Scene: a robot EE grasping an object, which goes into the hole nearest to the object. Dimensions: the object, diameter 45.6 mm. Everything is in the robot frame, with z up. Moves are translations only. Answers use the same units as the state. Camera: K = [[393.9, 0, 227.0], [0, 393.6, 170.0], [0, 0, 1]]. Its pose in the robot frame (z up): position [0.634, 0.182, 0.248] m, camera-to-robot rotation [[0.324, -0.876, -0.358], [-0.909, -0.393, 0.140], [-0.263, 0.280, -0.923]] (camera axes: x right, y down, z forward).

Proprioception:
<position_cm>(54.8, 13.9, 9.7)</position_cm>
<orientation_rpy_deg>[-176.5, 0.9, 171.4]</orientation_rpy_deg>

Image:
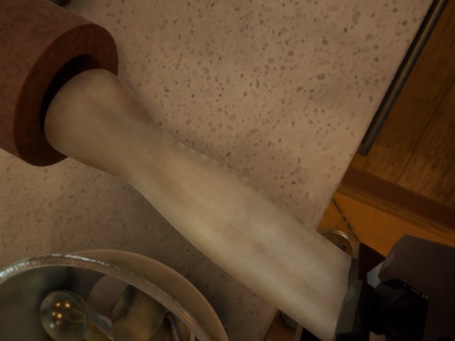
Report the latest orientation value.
[-176.5, 0.9, 171.4]
